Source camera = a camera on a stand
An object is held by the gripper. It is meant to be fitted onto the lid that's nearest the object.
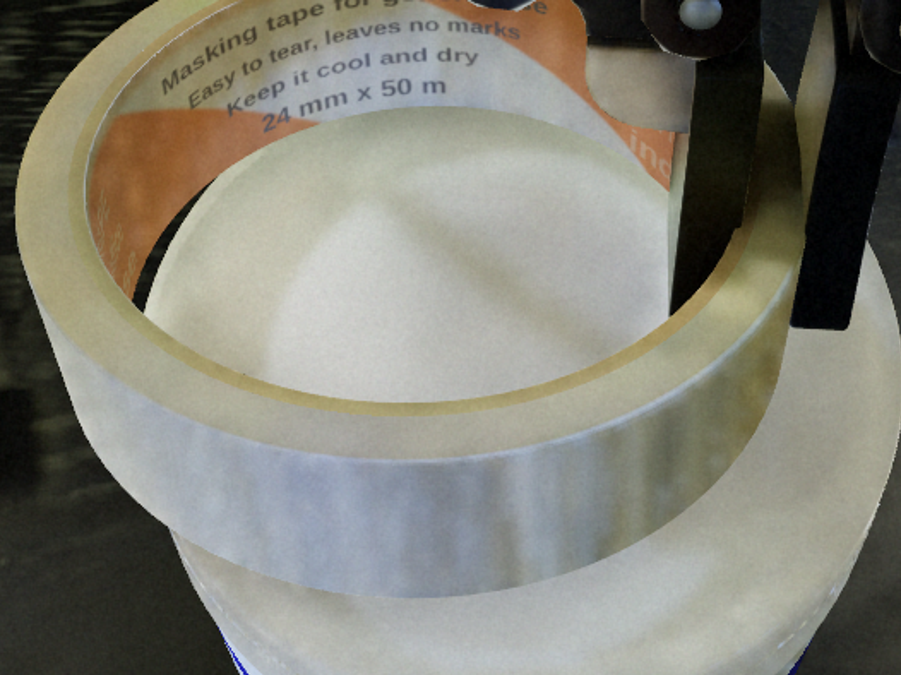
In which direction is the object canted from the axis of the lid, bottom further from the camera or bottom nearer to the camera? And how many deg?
11° nearer

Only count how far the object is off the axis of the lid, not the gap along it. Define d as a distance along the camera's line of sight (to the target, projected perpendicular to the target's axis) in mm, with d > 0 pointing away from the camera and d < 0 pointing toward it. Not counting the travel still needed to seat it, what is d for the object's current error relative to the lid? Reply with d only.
-3

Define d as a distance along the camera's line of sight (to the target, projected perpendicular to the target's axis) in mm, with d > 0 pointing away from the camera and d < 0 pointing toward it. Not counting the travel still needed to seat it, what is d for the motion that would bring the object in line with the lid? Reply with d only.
3
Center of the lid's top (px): (525, 317)
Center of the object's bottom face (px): (429, 298)
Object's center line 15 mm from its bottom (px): (422, 214)
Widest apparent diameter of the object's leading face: 720 px
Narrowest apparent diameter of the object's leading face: 525 px
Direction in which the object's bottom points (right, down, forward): [-0.01, 0.64, 0.77]
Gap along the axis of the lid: 10 mm
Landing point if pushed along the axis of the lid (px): (432, 337)
